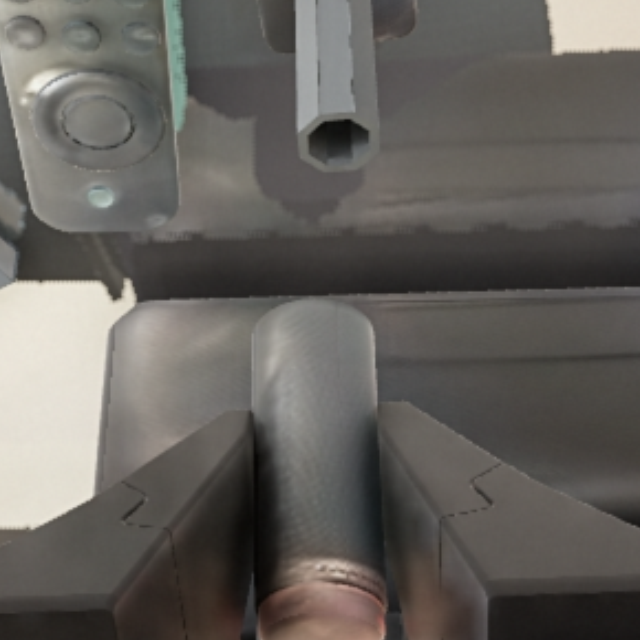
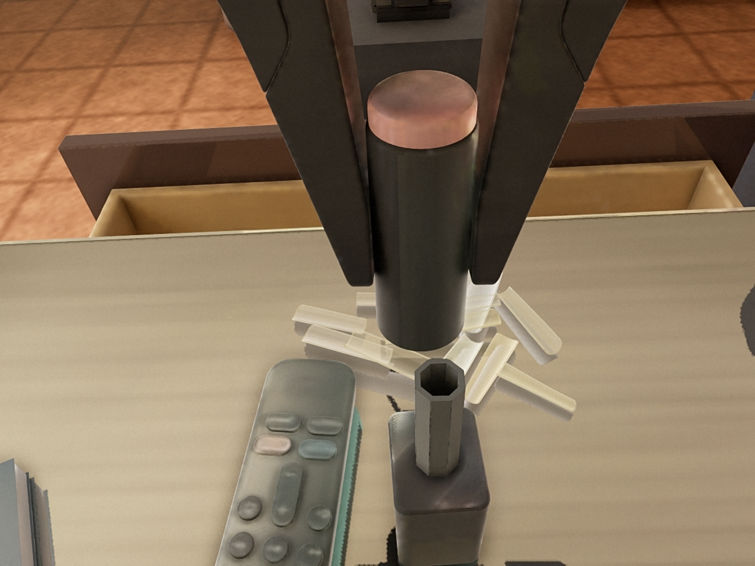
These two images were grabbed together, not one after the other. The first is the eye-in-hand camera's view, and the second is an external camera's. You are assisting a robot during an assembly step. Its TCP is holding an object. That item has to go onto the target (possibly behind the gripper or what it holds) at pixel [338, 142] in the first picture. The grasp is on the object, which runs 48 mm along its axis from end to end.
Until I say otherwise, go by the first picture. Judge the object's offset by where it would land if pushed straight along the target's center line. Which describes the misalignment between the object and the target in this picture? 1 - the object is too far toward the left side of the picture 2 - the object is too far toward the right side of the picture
1

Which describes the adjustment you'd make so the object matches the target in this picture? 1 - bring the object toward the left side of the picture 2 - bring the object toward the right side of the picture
2

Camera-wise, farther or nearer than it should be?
Farther

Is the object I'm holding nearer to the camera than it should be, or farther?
It's farther than it should be.
